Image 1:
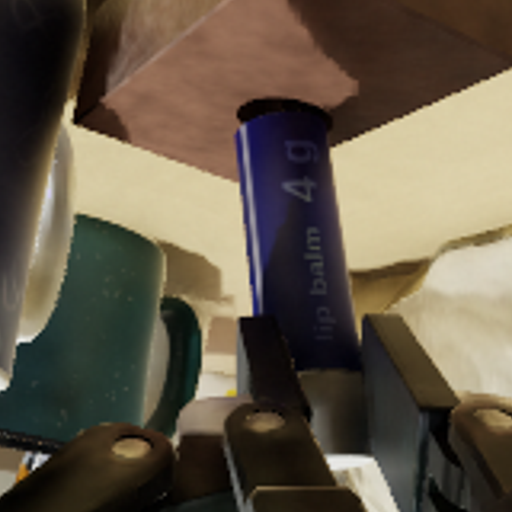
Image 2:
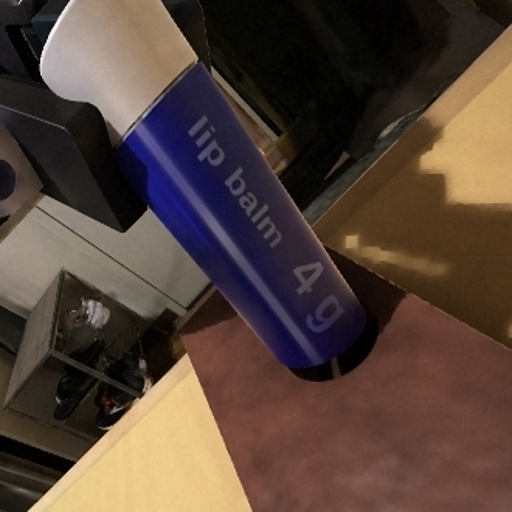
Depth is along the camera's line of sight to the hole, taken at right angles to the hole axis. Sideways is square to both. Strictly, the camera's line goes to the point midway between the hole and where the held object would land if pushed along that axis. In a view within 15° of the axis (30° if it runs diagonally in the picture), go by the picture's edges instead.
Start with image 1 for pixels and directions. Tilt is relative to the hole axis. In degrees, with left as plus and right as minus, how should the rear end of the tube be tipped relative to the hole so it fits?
+13°
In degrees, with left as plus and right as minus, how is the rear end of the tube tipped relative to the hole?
-13°
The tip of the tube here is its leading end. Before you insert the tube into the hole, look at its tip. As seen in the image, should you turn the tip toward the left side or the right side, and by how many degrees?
The right side, 13 degrees
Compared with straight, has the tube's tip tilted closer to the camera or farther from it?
Farther from the camera.
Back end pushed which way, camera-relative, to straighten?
Away from the camera.
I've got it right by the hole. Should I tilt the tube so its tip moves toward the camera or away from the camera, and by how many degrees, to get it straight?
Tip toward the camera, 3°
